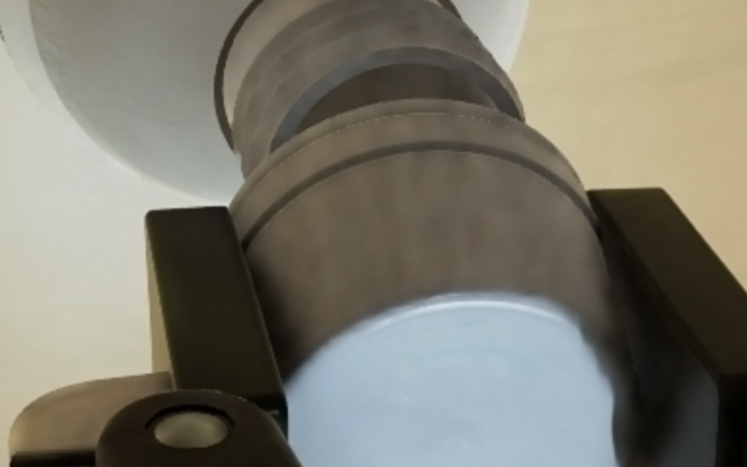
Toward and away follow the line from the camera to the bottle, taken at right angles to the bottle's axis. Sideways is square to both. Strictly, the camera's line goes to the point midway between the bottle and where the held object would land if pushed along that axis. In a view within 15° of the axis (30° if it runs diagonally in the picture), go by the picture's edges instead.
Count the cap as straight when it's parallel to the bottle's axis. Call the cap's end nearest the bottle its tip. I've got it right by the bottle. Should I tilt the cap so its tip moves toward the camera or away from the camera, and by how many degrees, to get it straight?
Tip away from the camera, 6°
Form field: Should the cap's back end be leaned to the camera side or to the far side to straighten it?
The back end should be leaned 6° to the camera side.
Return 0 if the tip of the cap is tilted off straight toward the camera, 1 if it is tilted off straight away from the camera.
0
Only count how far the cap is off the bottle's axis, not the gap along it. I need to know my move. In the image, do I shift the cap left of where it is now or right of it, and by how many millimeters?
Right of it, 3.2 mm
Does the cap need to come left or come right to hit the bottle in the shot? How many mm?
Right, 3.2 mm
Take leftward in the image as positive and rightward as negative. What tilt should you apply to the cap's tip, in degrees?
8°
